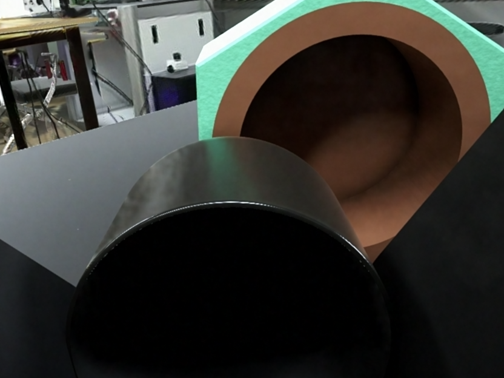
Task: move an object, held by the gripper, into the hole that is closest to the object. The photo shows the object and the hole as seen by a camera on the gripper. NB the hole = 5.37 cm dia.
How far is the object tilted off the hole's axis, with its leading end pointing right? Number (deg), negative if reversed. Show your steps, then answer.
Leading end at (231, 220)
50 mm back along its center line: (230, 341)
If it were straight, that would be at (228, 348)
The difference has a component of 3.9 px right
At about 5.94 px/mm, that's 3.9 / 5.94 = 0.7 mm
Its tail end leans asin(0.7 / 50) = 1° that way, so its leading end points left
=> -1
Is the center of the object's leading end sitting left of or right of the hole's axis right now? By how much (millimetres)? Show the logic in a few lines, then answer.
Leading end at (231, 220), hole at (348, 152)
Gap along the axis ≈ 2.6 mm
Pushed straight in, it lands at (231, 216)
Its miss has a component of 129.3 px left
Scale that way ≈ 4.02 px/mm
Offset = 129.3 / 4.02 = 32.2 mm
=> 32.2 mm left
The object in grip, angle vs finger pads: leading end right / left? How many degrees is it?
1° right
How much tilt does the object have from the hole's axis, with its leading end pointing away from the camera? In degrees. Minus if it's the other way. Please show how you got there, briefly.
If it were straight, the object would be seen about 25° from end-on
It's seen about 24° from end-on
Its tail end leans 25 - 24 = 1° toward the camera, so its leading end points away from the camera
=> 1
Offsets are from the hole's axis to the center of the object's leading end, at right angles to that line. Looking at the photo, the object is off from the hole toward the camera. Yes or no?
No
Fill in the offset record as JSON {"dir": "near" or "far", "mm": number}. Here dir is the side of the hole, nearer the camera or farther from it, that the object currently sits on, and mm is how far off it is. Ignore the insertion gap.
{"dir": "far", "mm": 8.5}
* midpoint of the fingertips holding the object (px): (227, 319)
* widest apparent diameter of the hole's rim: 231 px
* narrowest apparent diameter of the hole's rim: 207 px
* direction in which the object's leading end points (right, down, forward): [0.01, -0.43, 0.90]
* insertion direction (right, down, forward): [0.01, -0.45, 0.89]
